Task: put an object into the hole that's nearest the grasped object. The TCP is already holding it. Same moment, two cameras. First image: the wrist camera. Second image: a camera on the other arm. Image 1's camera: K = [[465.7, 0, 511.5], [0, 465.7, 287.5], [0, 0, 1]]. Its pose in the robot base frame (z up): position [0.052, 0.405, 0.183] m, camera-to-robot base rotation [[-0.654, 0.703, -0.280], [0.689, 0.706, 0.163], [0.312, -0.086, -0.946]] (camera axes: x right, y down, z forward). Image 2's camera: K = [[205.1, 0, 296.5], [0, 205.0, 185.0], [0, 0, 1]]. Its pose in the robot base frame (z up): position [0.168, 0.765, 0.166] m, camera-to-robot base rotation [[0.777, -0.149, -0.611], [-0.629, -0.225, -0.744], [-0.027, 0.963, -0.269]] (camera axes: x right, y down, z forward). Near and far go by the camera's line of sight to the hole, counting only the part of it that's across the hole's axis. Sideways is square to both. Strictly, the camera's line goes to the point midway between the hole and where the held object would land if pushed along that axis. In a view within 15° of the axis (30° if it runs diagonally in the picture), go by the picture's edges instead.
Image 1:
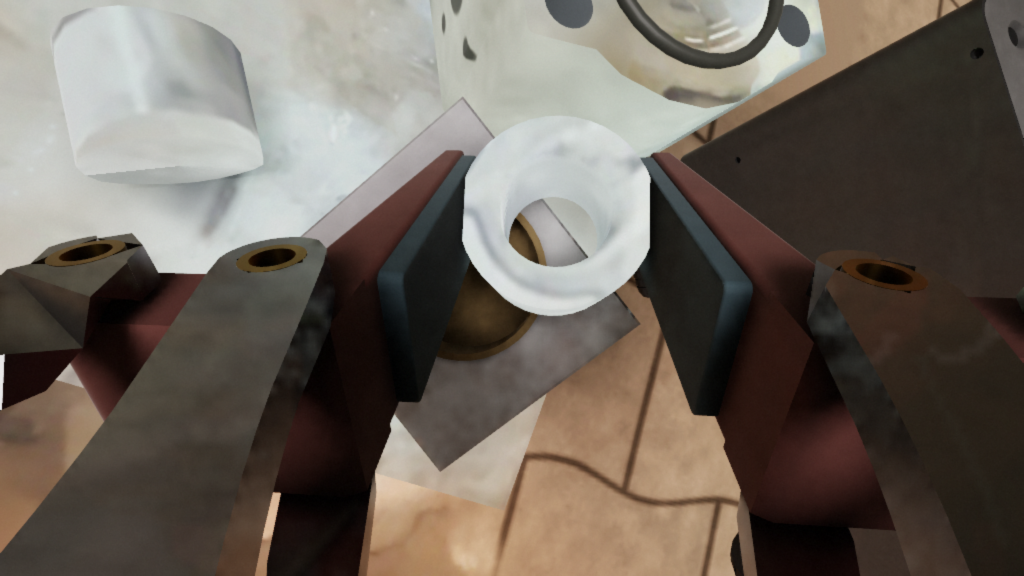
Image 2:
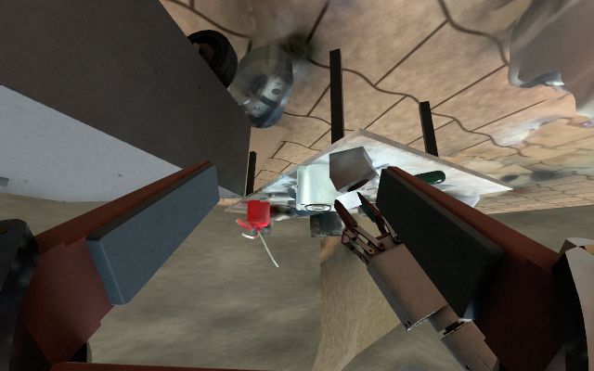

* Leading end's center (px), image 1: [552, 239]
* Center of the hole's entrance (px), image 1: [460, 276]
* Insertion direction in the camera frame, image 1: [0.09, -0.09, 0.99]
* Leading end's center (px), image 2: [346, 194]
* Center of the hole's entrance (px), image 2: [357, 185]
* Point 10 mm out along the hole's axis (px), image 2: [360, 190]
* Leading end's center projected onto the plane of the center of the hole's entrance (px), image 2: [344, 192]
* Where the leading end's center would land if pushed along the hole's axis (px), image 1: [552, 240]

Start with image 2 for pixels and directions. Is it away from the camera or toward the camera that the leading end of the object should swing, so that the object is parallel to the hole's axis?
Away

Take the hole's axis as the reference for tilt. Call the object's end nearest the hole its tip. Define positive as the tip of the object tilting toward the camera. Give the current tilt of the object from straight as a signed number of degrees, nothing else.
9.0

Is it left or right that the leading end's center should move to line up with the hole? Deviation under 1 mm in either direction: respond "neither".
Right

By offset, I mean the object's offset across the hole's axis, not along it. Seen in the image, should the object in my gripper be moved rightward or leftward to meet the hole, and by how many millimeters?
Rightward, 25.9 mm

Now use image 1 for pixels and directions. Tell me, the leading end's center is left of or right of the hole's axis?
Right

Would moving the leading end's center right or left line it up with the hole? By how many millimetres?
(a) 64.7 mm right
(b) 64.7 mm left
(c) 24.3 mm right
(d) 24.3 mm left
d
